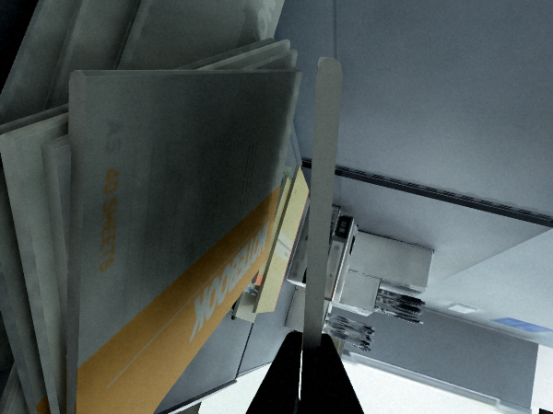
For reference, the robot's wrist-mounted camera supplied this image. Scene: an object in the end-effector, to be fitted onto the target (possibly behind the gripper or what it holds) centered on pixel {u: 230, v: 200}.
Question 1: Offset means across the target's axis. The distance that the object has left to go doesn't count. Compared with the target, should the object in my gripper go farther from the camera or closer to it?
It should go farther from the camera.

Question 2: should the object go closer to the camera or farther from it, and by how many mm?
farther from the camera, 5.7 mm

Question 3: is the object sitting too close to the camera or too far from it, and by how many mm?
too close to the camera, 5.7 mm

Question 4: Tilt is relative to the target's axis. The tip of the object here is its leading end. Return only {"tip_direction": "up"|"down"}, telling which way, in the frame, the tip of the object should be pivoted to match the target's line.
{"tip_direction": "up"}

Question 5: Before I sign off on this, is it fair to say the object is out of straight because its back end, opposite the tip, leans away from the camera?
Yes

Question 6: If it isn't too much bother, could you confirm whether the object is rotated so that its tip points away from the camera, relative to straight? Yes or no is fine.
No
